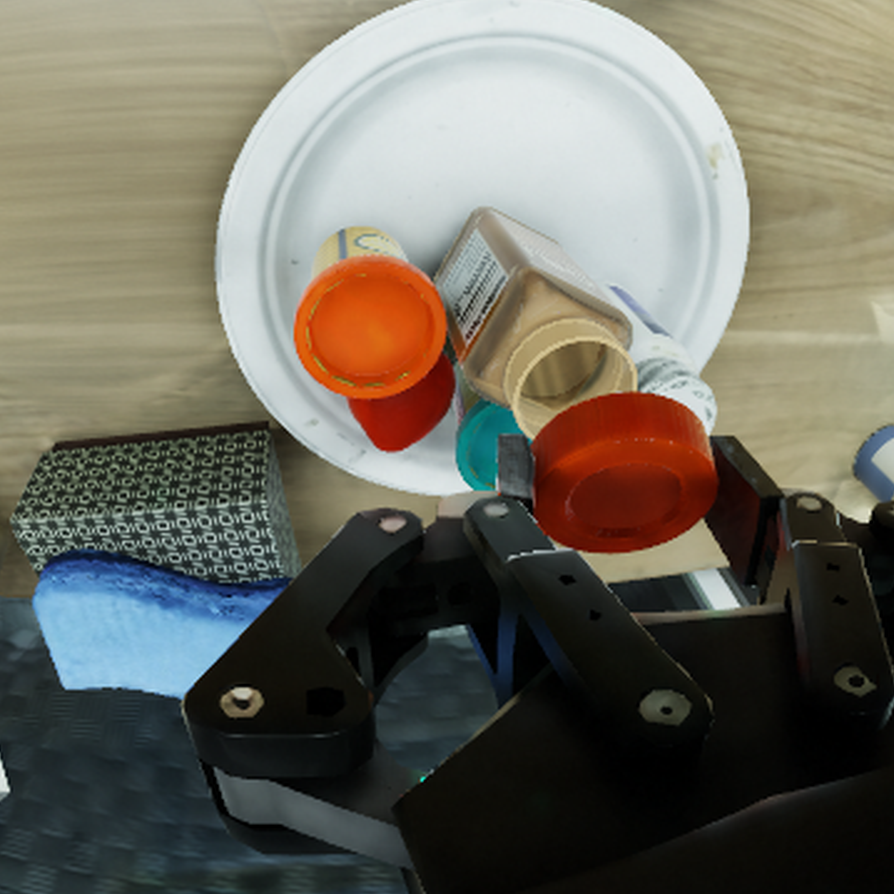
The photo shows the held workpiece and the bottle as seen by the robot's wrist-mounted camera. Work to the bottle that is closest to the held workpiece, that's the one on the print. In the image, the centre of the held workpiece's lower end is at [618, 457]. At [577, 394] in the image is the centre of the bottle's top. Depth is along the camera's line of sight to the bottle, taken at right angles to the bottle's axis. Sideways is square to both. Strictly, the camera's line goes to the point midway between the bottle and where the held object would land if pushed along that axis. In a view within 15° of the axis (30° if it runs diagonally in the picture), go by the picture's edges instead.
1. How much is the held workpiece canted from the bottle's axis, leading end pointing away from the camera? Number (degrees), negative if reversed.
-4
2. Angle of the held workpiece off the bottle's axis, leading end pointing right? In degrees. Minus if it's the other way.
17
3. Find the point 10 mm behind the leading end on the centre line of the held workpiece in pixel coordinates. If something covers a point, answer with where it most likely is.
[624, 489]
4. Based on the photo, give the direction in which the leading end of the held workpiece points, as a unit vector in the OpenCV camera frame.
[0.01, -0.65, 0.76]
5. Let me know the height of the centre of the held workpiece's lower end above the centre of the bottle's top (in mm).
32.8 mm
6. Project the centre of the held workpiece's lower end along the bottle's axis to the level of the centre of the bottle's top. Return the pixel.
[575, 388]
